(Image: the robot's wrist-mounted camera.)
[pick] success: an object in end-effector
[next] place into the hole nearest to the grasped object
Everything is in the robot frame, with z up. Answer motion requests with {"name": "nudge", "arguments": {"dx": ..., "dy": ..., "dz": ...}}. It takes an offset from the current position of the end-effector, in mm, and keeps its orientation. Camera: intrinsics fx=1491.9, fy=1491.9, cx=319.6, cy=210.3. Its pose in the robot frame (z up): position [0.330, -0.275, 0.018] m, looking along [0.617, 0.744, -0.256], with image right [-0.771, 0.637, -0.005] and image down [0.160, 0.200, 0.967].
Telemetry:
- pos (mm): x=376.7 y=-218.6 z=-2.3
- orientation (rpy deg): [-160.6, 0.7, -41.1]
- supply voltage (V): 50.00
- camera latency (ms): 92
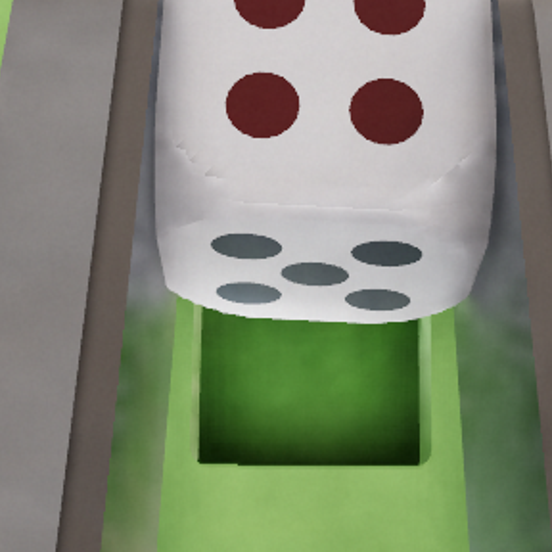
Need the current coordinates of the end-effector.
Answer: x=376.7 y=-218.6 z=-2.3

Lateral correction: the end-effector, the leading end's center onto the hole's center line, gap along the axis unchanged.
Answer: {"name": "nudge", "arguments": {"dx": -0.1, "dy": 0.1, "dz": 4.8}}
